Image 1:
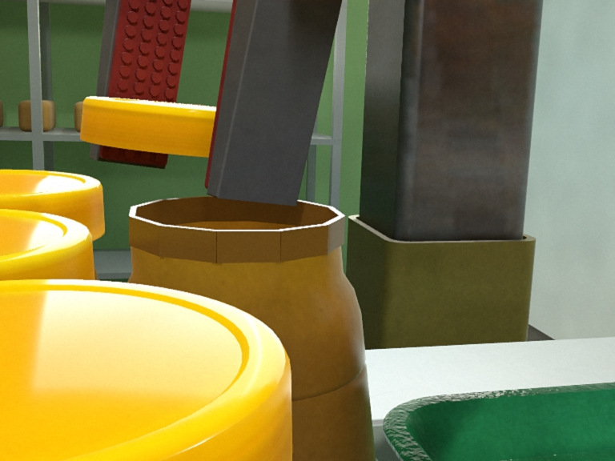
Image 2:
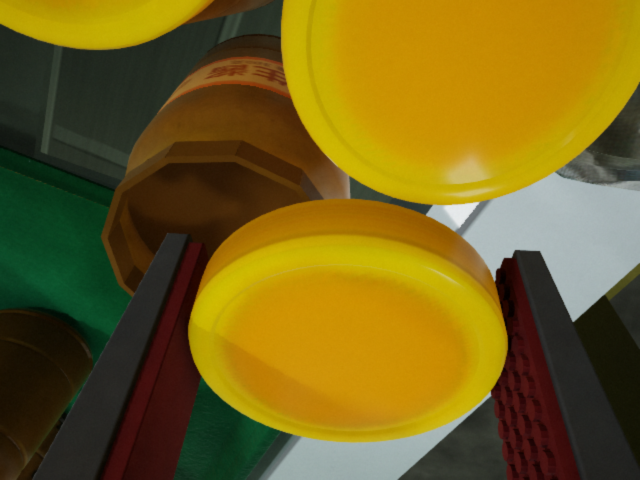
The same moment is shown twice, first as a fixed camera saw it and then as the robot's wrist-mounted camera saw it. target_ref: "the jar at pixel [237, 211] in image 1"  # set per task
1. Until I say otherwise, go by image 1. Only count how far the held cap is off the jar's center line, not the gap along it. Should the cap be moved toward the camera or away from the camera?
toward the camera
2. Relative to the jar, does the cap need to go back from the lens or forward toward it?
Forward toward the lens, 25.4 mm.
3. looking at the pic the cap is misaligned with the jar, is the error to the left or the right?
to the left
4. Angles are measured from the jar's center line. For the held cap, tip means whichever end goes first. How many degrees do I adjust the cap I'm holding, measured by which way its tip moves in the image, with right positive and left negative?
4°
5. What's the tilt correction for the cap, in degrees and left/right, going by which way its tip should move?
4° right
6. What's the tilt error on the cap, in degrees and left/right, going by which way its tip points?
4° left
